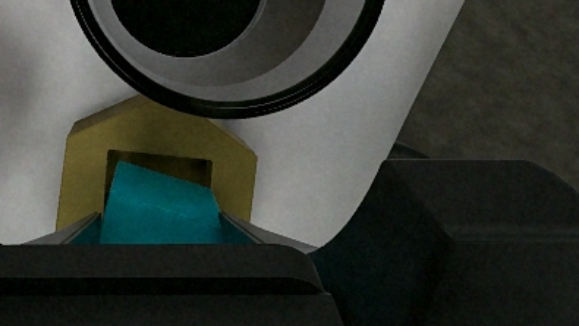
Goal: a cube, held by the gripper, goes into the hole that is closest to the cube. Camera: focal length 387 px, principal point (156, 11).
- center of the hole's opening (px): (157, 203)
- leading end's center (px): (153, 218)
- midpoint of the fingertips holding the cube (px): (157, 221)
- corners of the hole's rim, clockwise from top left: (108, 149), (216, 160), (205, 256), (96, 247)
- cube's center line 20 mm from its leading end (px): (155, 241)
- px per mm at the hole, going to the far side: 2.2
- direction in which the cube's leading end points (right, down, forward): [-0.04, 0.08, 1.00]
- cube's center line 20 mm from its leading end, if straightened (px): (156, 245)
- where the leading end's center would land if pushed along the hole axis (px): (153, 214)

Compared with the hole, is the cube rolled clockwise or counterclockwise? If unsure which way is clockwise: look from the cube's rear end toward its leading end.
clockwise

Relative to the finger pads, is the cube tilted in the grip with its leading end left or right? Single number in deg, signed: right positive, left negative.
-2

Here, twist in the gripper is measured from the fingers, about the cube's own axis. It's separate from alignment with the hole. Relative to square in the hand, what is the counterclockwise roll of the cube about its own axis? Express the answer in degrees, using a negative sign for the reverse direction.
-18

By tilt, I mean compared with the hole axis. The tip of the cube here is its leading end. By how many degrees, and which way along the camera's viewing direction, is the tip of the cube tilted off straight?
4° away from the camera

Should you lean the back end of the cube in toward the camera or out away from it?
away

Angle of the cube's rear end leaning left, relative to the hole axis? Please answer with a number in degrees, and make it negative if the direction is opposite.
1

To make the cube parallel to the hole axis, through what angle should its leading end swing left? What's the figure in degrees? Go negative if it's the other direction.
1

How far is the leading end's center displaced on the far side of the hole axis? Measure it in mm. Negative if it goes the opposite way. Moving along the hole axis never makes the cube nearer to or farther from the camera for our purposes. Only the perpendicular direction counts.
4.6

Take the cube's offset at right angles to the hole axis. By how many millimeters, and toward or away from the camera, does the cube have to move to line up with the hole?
4.6 mm toward the camera.
